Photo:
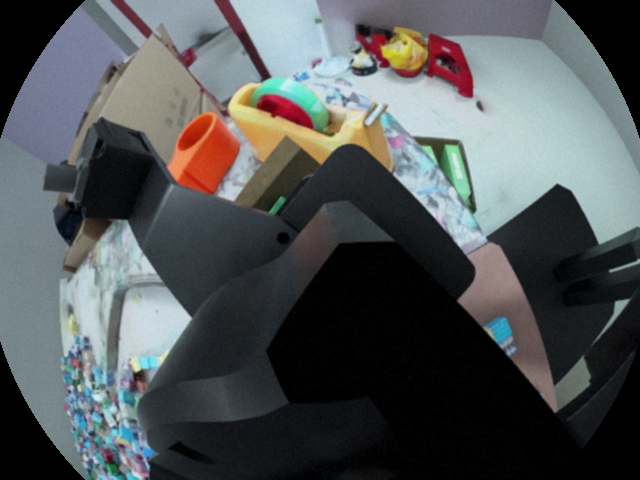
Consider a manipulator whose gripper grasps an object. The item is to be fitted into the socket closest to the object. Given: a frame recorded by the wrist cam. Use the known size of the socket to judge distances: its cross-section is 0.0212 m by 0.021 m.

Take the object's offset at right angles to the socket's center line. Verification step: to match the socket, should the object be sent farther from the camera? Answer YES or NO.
YES
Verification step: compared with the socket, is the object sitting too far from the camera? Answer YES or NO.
NO
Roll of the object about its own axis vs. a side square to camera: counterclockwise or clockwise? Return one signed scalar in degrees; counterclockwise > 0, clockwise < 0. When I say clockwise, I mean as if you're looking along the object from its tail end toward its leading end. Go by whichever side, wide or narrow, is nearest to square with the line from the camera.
15
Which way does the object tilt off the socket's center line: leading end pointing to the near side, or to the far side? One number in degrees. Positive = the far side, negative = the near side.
-3
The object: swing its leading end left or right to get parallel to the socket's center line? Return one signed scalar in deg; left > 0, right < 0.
-4
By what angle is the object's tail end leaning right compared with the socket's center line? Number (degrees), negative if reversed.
4
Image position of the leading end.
(279, 208)
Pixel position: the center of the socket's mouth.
(279, 208)
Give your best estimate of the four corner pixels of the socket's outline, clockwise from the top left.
(280, 194), (295, 201), (279, 220), (263, 216)
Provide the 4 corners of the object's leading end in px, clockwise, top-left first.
(280, 195), (294, 201), (279, 220), (264, 217)
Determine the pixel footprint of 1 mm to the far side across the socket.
0.7
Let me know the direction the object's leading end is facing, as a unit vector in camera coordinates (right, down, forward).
[-0.68, -0.66, 0.32]
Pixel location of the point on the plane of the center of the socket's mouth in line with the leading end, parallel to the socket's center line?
(278, 206)
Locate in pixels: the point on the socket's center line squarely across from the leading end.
(281, 210)
